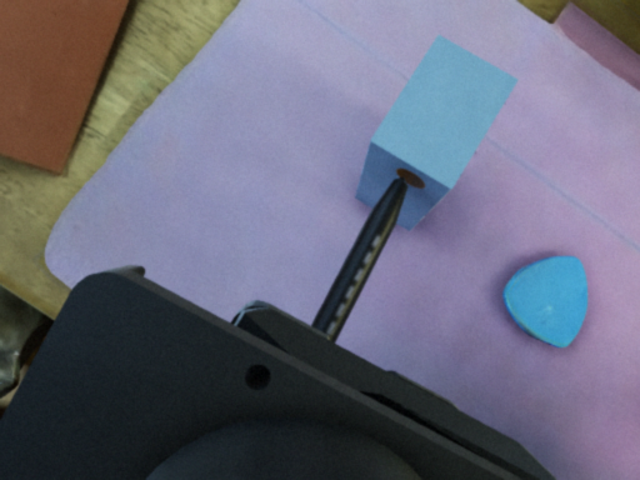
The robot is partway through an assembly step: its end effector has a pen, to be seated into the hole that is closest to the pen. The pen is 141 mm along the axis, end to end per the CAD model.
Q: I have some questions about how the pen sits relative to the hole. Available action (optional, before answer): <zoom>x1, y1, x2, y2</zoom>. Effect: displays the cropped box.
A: <zoom>320, 140, 460, 280</zoom>
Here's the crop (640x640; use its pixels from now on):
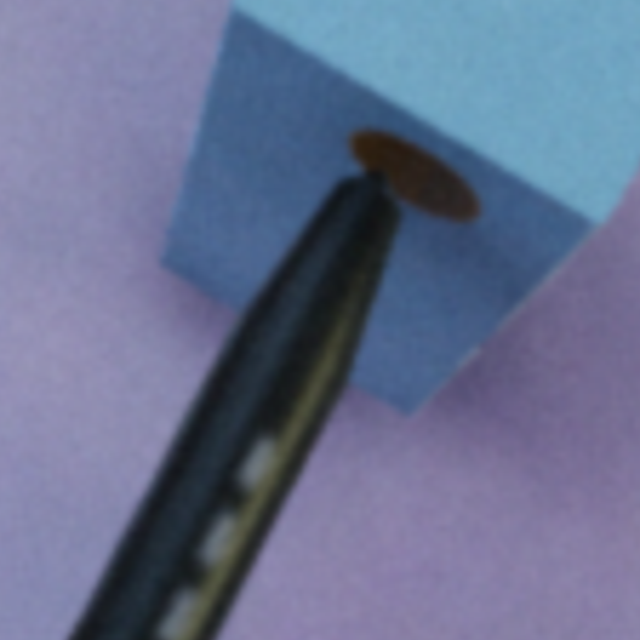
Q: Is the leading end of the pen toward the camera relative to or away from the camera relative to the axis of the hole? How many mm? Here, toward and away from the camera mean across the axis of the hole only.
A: Toward, 2 mm
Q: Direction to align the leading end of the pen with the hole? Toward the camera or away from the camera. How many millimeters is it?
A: Away, 2 mm
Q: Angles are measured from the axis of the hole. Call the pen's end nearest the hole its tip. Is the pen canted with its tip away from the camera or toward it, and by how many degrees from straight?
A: Tip toward the camera, 3°
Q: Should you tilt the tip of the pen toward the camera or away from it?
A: away
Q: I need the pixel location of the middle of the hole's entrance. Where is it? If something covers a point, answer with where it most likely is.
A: [413, 176]
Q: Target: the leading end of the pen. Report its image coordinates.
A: [384, 168]
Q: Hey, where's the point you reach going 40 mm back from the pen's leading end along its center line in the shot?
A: [156, 609]
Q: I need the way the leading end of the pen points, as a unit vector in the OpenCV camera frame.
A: [0.46, -0.88, 0.09]
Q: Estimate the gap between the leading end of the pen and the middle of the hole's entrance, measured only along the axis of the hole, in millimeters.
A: 1 mm
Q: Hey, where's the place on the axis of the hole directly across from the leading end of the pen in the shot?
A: [404, 190]
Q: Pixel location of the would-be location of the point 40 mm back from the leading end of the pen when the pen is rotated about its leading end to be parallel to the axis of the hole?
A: [122, 587]
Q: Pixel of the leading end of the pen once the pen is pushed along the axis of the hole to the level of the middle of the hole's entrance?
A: [393, 153]
